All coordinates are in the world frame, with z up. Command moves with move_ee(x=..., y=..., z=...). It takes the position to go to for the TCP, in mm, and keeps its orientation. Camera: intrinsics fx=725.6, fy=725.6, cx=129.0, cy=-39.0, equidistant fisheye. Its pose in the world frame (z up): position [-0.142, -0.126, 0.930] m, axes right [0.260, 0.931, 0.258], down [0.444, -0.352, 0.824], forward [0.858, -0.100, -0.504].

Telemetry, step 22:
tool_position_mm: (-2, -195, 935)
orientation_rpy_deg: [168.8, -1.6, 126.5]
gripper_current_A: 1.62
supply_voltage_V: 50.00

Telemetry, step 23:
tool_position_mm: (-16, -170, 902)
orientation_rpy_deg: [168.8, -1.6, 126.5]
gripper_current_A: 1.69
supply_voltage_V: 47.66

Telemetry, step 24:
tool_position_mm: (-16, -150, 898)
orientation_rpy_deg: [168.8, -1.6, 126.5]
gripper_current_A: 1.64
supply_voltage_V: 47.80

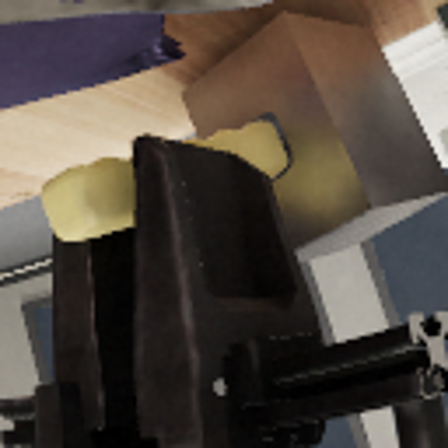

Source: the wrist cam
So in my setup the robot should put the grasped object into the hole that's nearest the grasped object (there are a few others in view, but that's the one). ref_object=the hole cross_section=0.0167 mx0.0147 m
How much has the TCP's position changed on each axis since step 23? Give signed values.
(0, 20, -4)
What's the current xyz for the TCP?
(-16, -150, 898)
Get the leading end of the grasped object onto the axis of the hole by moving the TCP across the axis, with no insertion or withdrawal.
move_ee(x=-15, y=-152, z=897)
